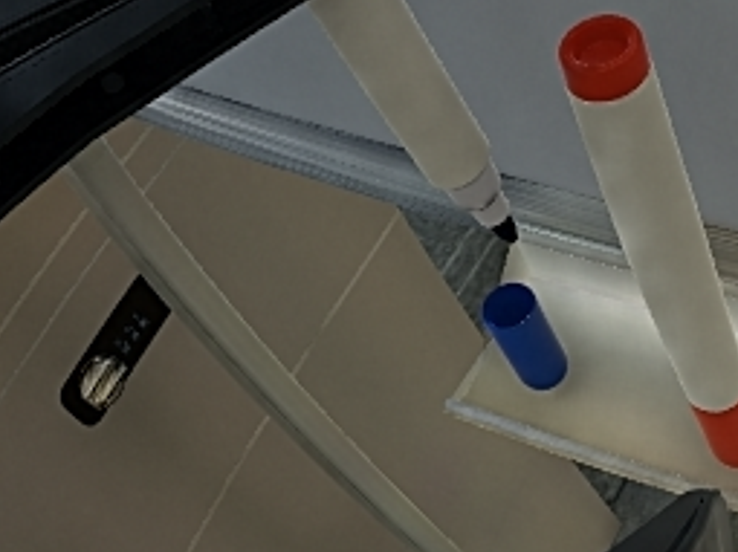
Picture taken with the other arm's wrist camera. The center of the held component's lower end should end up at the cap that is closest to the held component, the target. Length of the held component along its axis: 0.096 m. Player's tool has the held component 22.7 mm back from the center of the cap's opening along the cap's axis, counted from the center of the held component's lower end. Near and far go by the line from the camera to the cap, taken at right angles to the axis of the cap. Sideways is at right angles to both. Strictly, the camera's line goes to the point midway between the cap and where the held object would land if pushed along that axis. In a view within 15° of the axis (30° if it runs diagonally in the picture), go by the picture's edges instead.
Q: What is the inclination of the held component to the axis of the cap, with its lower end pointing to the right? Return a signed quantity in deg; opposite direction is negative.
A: 5
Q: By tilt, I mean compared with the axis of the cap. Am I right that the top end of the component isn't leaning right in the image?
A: Yes
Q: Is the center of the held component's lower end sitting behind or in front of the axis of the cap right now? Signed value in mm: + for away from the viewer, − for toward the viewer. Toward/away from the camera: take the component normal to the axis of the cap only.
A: -7.4
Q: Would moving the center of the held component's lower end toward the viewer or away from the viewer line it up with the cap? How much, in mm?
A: 7.4 mm away
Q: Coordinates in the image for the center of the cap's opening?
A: [508, 306]
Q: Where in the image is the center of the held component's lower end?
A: [513, 240]
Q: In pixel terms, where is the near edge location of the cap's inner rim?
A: [518, 323]
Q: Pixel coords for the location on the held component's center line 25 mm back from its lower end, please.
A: [444, 140]
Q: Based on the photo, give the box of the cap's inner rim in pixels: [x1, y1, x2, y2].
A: [485, 285, 531, 327]
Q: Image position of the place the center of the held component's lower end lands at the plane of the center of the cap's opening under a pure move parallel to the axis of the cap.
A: [555, 316]
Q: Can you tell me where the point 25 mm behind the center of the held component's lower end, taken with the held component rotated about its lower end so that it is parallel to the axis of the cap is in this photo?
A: [460, 137]
